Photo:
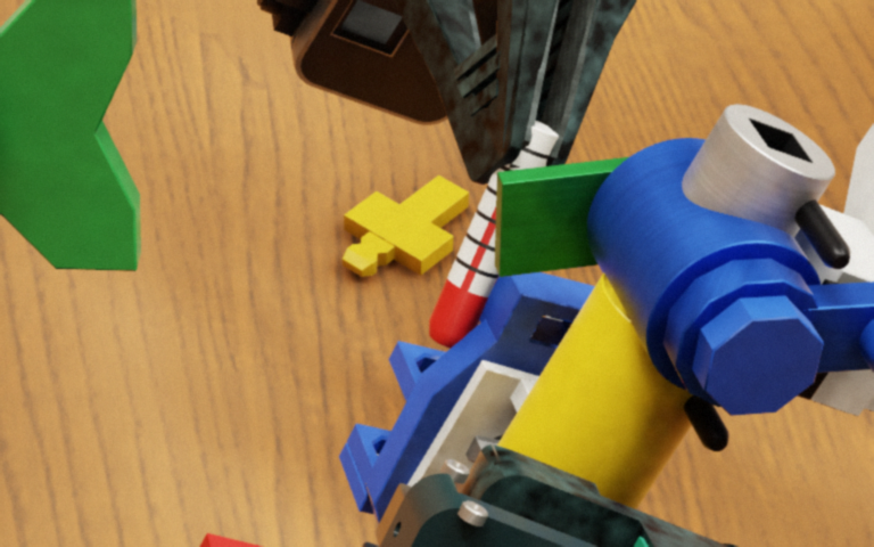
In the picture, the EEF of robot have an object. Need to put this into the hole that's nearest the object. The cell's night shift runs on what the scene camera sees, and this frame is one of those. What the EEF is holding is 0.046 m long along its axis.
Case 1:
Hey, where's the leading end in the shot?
[444, 342]
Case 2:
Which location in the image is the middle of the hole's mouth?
[441, 371]
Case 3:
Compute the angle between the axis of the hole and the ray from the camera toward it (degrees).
63 deg
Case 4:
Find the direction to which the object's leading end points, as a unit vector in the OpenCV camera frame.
[-0.39, 0.90, 0.21]
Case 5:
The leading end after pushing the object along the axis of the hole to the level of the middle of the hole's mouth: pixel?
[423, 382]
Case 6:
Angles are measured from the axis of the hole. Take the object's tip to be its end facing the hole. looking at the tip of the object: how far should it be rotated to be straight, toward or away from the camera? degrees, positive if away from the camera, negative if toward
+13°
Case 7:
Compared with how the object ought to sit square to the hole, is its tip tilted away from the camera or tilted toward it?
Toward it
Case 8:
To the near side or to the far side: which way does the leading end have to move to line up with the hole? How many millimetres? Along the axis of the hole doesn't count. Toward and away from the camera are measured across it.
Far side, 7.9 mm
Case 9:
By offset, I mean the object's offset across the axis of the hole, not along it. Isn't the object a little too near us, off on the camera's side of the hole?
Yes
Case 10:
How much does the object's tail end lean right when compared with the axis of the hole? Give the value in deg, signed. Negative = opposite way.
-5
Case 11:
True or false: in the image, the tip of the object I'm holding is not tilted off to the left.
True
